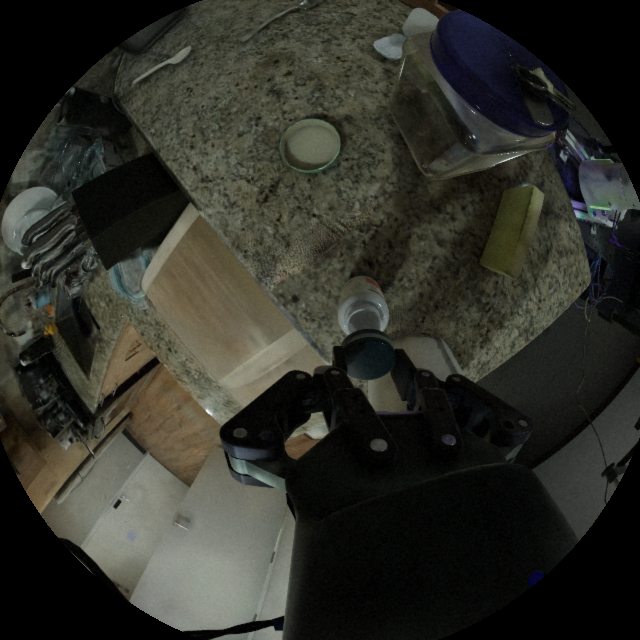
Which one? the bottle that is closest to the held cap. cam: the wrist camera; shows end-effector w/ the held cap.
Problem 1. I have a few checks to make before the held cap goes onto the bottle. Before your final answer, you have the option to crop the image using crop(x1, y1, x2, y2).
crop(300, 290, 400, 390)
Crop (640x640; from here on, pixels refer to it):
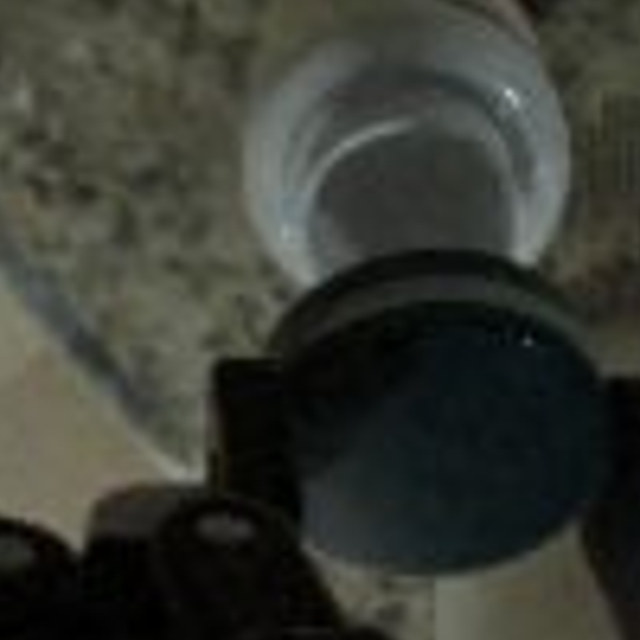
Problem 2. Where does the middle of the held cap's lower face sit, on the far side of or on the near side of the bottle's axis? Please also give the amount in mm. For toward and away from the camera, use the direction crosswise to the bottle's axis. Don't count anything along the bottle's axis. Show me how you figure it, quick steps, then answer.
Leading end at (427, 384), bottle at (411, 230)
Gap along the axis ≈ 38.1 mm
Pushed straight on, it lands at (416, 251)
Its miss has a component of 21.3 px to the far side
Scale that way ≈ 6.67 px/mm
Offset = 21.3 / 6.67 = 3.2 mm
=> 3.2 mm to the far side
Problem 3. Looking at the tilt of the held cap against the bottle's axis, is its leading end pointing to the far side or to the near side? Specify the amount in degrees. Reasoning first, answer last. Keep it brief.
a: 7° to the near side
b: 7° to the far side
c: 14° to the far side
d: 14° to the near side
If it were straight, the held cap would be seen about 29° from end-on
It's seen about 43° from end-on
Its rear end leans 43 - 29 = 14° to the far side, so its leading end points to the near side
=> d
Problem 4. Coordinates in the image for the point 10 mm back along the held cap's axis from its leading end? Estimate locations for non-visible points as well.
(433, 445)
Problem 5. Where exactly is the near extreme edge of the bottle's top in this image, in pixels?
(401, 120)
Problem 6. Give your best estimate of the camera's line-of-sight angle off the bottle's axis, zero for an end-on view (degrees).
23
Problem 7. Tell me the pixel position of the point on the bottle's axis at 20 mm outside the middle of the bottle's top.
(417, 292)
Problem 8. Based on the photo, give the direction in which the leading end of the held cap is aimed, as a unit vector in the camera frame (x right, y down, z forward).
[0.08, -0.57, 0.82]
